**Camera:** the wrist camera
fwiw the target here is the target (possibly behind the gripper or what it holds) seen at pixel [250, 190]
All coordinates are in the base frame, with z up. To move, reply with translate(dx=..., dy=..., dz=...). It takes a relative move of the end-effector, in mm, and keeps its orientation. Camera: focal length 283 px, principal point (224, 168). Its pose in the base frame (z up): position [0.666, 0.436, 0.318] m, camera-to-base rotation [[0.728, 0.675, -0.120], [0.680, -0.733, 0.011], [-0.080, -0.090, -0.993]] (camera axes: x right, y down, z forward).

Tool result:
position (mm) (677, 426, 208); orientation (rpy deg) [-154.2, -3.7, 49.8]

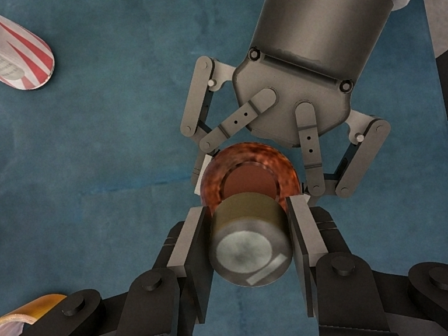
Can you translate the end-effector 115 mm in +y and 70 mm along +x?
translate(dx=70, dy=115, dz=0)
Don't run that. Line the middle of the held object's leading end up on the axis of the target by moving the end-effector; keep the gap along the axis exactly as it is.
translate(dx=-9, dy=11, dz=0)
